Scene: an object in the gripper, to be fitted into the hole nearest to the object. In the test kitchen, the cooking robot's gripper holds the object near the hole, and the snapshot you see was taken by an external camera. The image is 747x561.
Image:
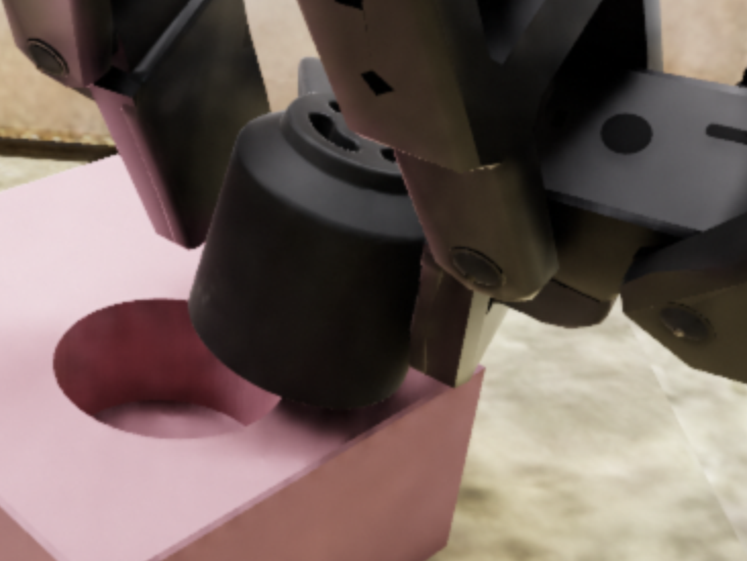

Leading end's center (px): (297, 332)
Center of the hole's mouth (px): (171, 362)
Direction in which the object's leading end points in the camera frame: [-0.25, 0.81, 0.53]
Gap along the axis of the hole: 4.7 mm
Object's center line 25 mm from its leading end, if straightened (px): (316, 166)
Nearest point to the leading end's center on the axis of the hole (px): (172, 333)
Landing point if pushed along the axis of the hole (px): (294, 360)
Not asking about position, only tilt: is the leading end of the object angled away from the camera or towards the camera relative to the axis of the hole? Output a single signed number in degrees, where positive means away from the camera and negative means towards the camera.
1
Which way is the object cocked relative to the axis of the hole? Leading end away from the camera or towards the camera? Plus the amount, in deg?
Away, 1°
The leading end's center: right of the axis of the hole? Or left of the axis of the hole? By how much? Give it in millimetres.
Right, 16.7 mm
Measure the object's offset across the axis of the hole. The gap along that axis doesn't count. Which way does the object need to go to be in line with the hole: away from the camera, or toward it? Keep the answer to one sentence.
It needs to go toward the camera.
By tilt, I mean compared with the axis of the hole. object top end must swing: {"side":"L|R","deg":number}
{"side":"L","deg":11}
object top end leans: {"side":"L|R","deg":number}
{"side":"R","deg":11}
